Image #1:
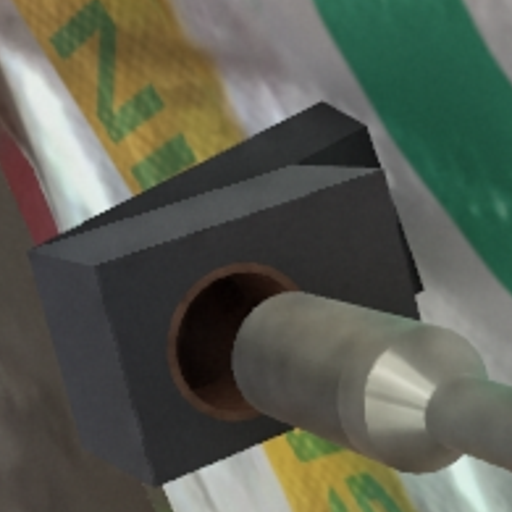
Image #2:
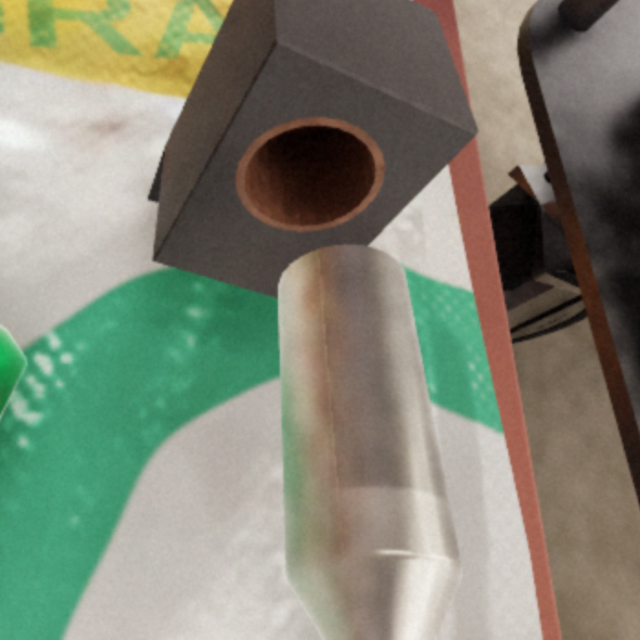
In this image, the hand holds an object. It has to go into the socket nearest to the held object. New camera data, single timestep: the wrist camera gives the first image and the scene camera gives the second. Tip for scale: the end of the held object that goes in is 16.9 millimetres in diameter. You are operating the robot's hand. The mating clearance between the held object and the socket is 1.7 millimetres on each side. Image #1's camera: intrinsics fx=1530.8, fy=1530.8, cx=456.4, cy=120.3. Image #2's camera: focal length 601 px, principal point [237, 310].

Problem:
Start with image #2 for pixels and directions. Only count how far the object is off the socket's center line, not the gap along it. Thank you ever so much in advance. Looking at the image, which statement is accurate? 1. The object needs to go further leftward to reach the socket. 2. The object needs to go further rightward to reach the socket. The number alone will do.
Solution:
1
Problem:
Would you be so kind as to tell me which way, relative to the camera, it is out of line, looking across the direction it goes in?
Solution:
Toward the camera
